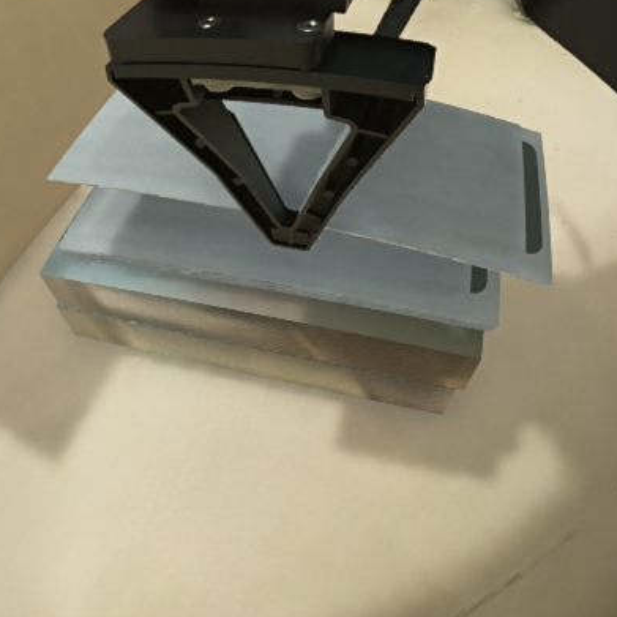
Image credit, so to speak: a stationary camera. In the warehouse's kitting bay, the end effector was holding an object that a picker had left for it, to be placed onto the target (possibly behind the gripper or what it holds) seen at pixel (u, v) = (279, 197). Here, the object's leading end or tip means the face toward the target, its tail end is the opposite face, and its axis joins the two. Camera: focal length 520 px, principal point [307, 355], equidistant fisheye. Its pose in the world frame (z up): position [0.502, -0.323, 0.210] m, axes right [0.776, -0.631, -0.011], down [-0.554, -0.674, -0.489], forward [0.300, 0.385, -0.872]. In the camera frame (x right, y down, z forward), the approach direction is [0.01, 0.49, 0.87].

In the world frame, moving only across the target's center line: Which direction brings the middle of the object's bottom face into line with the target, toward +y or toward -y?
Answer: +y
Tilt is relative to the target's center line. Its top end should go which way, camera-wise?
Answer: Away from the camera.
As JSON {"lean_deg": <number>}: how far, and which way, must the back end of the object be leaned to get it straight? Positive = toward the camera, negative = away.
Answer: {"lean_deg": -2}
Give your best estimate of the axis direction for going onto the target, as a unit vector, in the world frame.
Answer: [0.00, 0.00, -1.00]
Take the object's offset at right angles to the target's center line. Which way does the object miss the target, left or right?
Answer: right
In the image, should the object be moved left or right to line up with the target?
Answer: Left
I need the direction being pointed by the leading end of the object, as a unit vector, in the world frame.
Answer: [-0.02, 0.06, -1.00]
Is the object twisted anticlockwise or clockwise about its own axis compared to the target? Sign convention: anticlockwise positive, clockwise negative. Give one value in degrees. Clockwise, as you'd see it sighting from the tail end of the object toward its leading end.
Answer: -1
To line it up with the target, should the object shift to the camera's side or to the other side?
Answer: the other side
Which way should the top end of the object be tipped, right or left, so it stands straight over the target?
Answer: It should be tipped left.
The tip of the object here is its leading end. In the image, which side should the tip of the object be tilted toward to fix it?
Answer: Right
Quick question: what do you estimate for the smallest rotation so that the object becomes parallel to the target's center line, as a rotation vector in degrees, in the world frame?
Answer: [-3, -1, 0]
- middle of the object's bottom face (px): [312, 139]
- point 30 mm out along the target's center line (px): [275, 139]
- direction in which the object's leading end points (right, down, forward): [-0.05, 0.46, 0.89]
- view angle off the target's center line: 47°
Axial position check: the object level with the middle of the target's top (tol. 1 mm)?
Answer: no
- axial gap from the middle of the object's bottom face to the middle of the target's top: 3.2 cm
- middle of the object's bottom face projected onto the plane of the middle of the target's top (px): [313, 202]
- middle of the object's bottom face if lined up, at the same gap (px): [275, 134]
